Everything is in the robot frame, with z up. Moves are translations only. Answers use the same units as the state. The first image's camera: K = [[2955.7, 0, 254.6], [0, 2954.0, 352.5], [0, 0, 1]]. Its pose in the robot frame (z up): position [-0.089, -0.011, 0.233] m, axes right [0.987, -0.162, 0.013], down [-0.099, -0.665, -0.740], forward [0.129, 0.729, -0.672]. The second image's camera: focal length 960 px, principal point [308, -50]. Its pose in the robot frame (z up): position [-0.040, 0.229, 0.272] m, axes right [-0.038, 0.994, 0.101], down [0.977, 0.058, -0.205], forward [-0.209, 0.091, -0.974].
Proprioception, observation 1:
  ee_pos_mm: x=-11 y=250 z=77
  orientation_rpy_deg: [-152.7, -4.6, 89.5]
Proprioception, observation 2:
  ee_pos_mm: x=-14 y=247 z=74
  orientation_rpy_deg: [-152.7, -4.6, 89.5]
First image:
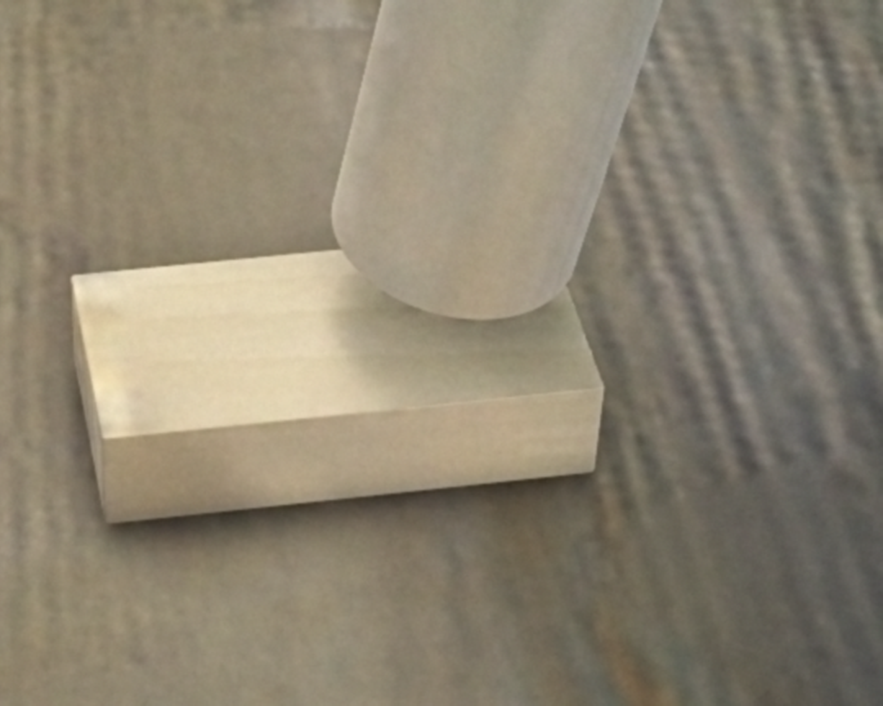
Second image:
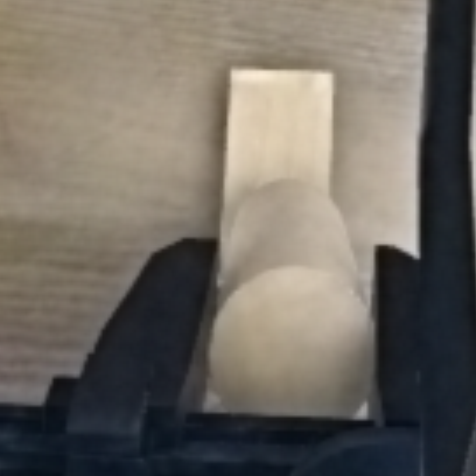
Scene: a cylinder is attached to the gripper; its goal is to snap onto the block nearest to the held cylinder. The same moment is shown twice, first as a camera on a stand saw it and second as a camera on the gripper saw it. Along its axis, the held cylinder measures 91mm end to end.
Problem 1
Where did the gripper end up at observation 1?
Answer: x=-11 y=250 z=77
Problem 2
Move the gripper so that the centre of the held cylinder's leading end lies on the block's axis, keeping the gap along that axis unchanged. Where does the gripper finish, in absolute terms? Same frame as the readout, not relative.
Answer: x=-29 y=244 z=74
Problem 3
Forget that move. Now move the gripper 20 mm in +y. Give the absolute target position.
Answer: x=-14 y=267 z=74
